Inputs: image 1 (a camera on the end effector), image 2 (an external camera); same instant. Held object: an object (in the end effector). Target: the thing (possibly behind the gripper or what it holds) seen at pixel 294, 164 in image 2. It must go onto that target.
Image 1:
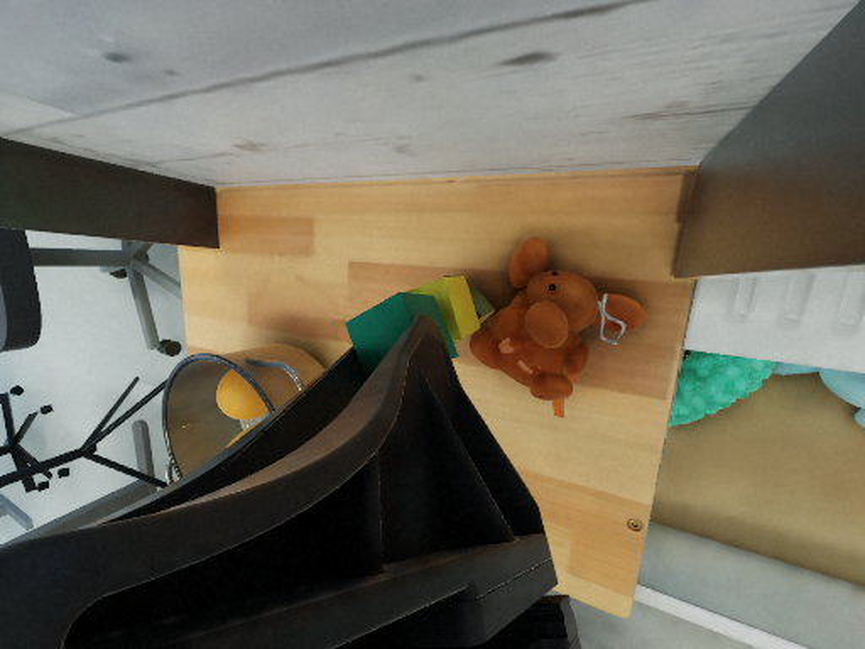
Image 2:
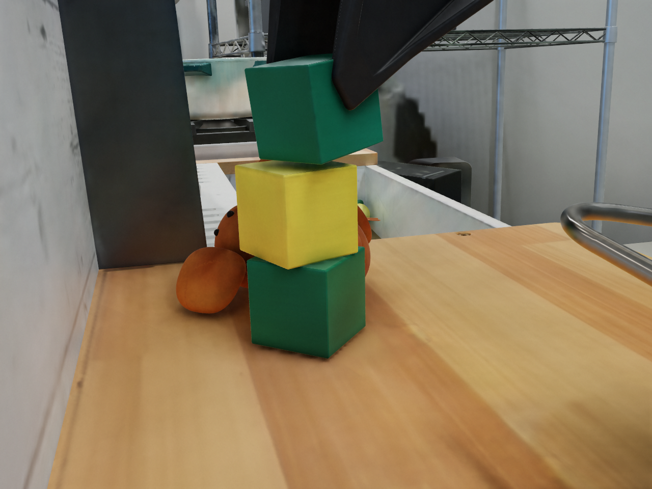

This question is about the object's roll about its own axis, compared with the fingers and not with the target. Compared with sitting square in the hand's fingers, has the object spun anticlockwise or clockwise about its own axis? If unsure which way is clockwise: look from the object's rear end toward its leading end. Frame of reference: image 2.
Anticlockwise

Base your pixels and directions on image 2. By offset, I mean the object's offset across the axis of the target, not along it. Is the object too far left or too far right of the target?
right

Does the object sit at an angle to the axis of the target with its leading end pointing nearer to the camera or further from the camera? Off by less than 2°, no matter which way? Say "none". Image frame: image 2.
Further

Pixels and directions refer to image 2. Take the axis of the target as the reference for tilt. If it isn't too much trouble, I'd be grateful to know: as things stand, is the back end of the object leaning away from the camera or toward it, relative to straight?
Toward

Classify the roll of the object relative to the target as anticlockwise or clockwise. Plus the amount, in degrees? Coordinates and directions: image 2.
9° anticlockwise

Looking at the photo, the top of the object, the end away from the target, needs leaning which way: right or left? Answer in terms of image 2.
right

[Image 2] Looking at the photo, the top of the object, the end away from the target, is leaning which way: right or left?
left
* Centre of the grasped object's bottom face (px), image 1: [420, 338]
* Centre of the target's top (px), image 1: [424, 317]
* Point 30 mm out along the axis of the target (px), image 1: [390, 328]
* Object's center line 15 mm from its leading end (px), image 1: [403, 340]
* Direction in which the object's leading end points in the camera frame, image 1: [0.44, -0.03, 0.90]
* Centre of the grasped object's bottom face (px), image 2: [321, 150]
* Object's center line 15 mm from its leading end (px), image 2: [315, 104]
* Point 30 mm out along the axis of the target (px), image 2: [291, 68]
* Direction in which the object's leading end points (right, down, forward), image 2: [0.13, 0.93, 0.34]
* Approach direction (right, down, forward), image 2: [0.03, 0.96, 0.27]
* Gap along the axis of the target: 3.9 mm
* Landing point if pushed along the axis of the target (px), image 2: [321, 163]
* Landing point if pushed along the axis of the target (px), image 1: [424, 336]
